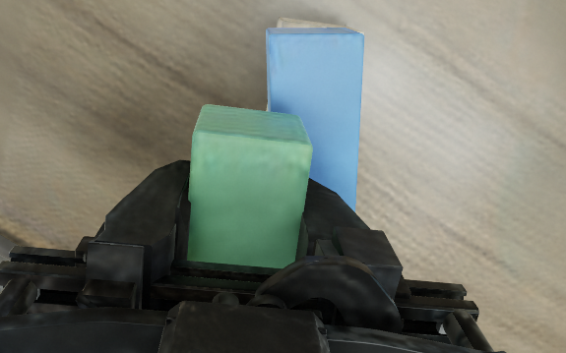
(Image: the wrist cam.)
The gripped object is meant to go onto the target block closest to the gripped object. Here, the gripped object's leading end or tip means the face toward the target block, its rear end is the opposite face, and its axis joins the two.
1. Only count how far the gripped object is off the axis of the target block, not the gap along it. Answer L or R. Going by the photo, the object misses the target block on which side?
L

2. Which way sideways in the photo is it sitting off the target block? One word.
left

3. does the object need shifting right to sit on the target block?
yes

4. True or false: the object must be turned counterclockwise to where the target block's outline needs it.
True

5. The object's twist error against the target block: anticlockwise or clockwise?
The twist error is clockwise.

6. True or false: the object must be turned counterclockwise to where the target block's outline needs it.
True

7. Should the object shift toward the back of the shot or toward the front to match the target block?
Toward the front

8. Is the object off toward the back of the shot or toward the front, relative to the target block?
Toward the back

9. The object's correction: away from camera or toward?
Toward the camera.
